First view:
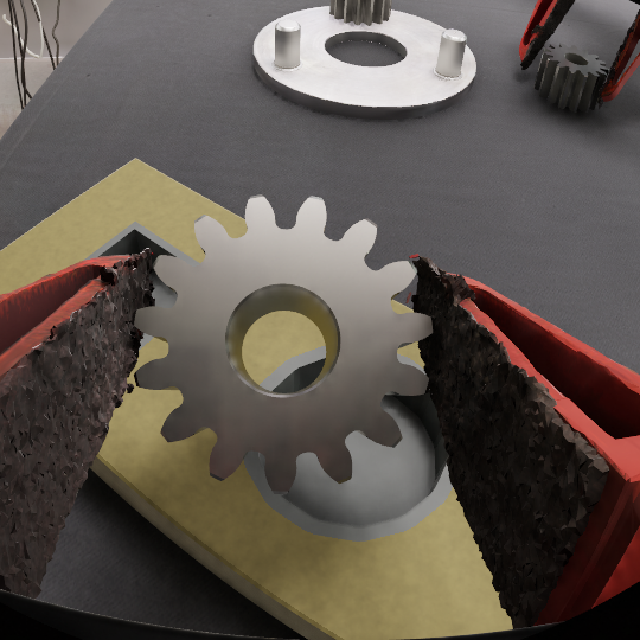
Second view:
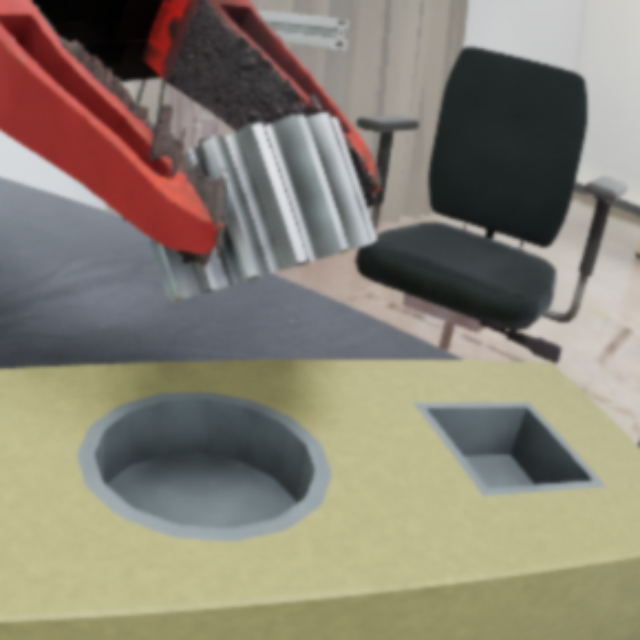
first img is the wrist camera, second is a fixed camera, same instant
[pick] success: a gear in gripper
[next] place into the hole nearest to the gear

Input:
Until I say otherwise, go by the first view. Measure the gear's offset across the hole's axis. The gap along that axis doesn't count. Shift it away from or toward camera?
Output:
Away

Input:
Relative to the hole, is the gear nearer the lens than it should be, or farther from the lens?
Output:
Nearer

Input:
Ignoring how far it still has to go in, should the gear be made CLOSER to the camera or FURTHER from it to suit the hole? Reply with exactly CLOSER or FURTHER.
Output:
FURTHER

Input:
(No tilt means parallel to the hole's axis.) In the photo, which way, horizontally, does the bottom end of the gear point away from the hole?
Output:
Left

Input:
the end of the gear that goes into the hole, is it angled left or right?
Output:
left

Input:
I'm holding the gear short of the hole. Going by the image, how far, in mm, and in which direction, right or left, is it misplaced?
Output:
16.0 mm, left

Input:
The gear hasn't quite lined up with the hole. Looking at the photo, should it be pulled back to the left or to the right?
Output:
It should be pulled back to the right.

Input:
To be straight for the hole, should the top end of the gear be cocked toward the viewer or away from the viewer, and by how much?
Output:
Away from the viewer, 29°

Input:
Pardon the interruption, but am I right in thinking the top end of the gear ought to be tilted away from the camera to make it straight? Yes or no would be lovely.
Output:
Yes

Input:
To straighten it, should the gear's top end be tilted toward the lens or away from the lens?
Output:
Away from the lens, 29 degrees.
